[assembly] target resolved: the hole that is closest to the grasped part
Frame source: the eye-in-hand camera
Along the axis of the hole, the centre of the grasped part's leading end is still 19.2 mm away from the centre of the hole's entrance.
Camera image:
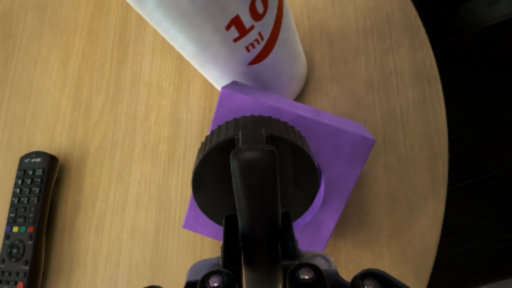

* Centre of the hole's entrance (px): (270, 187)
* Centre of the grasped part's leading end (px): (254, 166)
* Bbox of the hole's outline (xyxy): [219, 137, 324, 233]
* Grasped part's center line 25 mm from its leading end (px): (256, 194)
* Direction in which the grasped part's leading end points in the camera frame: [-0.04, -0.52, 0.85]
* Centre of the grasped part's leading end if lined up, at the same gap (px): (268, 200)
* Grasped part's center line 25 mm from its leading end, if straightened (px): (248, 184)
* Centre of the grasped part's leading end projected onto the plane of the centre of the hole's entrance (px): (258, 155)
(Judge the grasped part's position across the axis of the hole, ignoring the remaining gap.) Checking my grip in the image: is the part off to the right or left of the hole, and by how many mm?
Left, 12.9 mm
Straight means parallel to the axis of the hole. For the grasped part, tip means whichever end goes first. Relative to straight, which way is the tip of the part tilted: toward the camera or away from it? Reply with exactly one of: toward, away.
toward
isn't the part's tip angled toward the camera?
yes
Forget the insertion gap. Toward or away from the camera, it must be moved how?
Away from the camera
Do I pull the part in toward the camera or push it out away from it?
Push it out away from the camera, 19.6 mm.
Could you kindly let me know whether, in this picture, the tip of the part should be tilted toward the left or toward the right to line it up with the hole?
The tip should be tilted toward the right.
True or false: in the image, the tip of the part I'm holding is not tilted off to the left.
False
